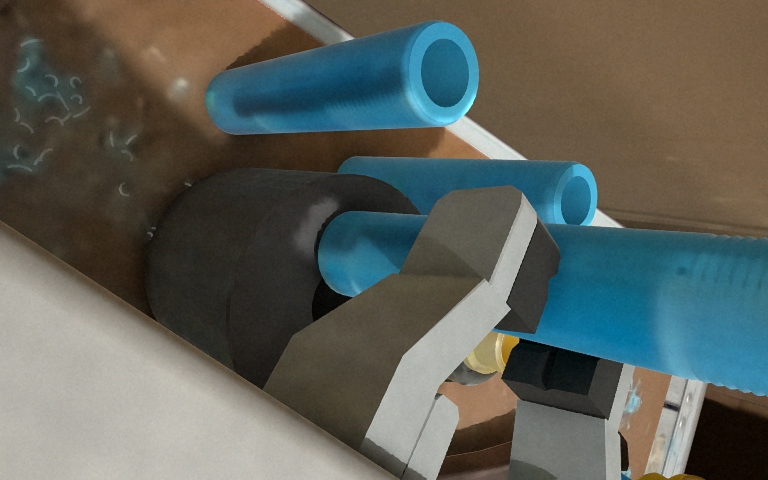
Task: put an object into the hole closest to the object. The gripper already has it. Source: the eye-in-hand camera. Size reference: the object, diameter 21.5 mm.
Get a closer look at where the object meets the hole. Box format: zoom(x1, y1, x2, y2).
zoom(200, 50, 600, 450)
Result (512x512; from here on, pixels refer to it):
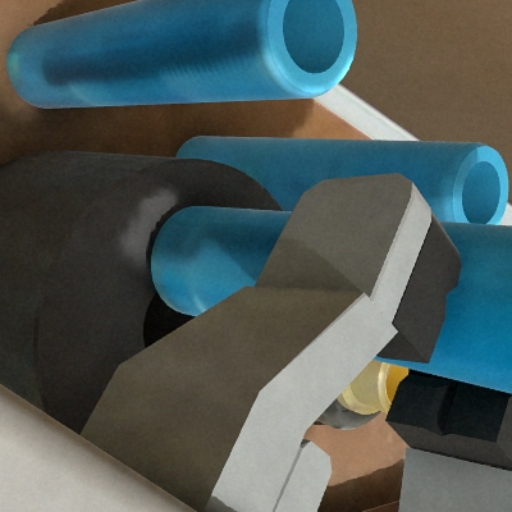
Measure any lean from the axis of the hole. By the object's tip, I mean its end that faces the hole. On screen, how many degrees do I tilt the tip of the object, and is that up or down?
3°, up
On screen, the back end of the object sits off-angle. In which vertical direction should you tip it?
Down
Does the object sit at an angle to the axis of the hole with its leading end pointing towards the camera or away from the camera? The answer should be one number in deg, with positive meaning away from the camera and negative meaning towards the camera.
-1
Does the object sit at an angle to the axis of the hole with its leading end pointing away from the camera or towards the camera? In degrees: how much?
1° towards
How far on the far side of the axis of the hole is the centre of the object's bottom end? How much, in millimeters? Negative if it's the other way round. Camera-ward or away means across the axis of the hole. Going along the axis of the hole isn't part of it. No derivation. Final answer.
-6
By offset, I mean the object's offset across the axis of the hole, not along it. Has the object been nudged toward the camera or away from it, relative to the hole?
Toward it
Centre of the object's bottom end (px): (194, 259)
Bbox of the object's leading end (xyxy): [149, 205, 235, 313]
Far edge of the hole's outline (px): (230, 334)
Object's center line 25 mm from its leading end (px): (282, 273)
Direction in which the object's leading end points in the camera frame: [-0.65, -0.08, 0.75]
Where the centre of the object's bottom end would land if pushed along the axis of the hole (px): (186, 258)
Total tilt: 4°
